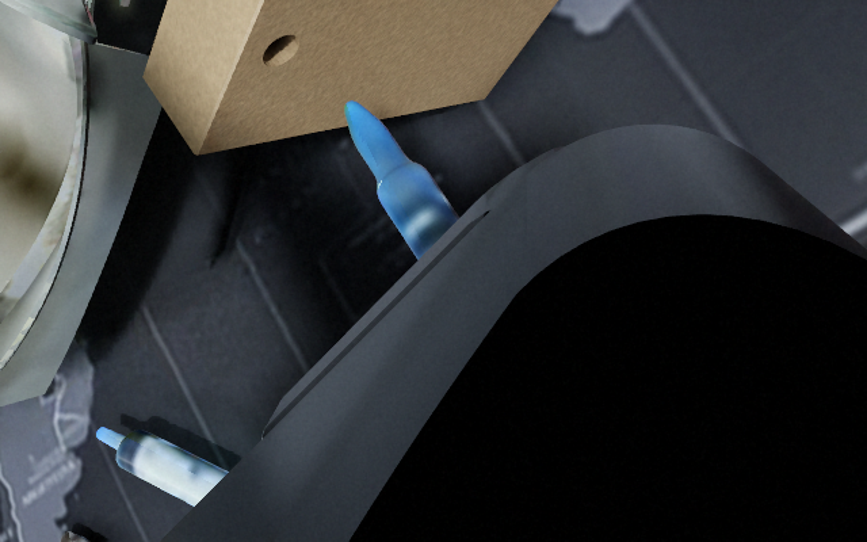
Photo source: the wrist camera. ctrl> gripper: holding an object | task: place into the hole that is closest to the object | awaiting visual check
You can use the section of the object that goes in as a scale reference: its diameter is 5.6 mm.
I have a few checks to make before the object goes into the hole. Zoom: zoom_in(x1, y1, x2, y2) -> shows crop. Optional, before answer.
zoom_in(220, 0, 570, 350)
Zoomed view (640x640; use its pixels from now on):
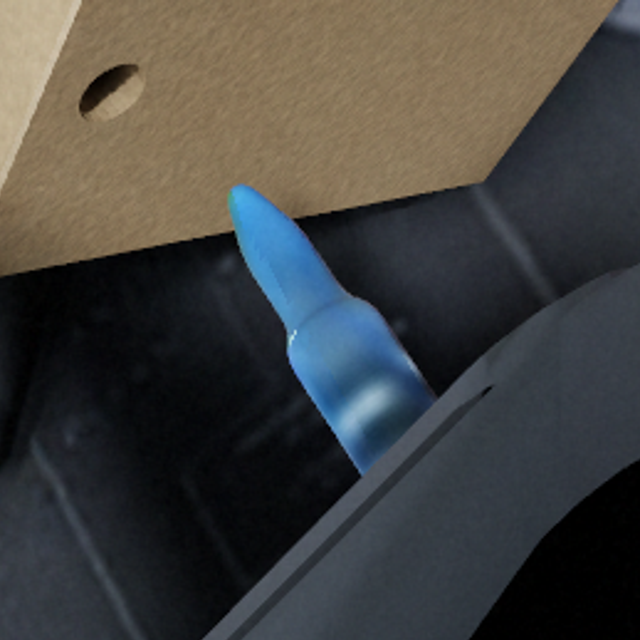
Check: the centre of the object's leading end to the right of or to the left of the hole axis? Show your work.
Leading end at (234, 189), hole at (112, 93)
Gap along the axis ≈ 12.1 mm
Pushed straight in, it lands at (156, 84)
Its miss has a component of 40.5 px right
Scale that way ≈ 11.93 px/mm
Offset = 40.5 / 11.93 = 3.4 mm
Answer: right
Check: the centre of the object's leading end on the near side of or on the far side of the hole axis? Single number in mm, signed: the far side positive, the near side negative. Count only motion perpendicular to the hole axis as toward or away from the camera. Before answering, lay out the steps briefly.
Leading end at (234, 189), hole at (112, 93)
Gap along the axis ≈ 12.1 mm
Pushed straight in, it lands at (156, 84)
Its miss has a component of 19.1 px to the far side
Scale that way ≈ 6.67 px/mm
Offset = 19.1 / 6.67 = 2.9 mm
Answer: 2.9
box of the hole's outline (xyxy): [78, 63, 146, 122]
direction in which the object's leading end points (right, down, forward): [-0.57, -0.79, 0.23]
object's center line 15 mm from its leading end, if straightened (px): (336, 327)
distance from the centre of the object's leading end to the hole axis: 4.4 mm
